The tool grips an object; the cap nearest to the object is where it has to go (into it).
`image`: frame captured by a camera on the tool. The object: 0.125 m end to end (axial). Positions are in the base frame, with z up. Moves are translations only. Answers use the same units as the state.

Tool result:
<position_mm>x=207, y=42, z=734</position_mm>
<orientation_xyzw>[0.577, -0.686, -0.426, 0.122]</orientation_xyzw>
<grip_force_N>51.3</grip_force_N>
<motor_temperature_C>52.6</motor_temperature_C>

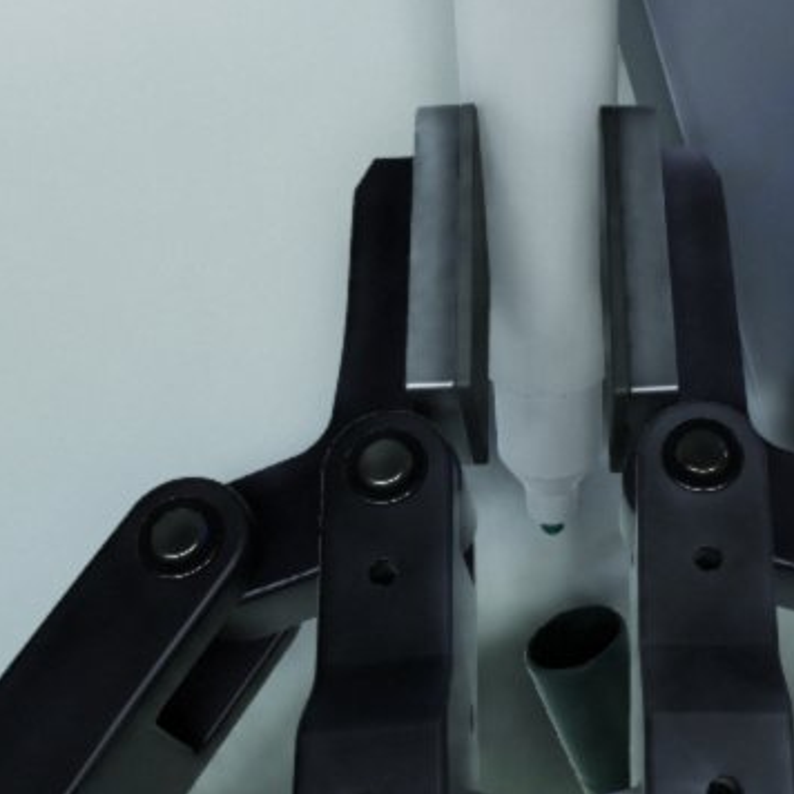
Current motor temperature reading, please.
52.6 C
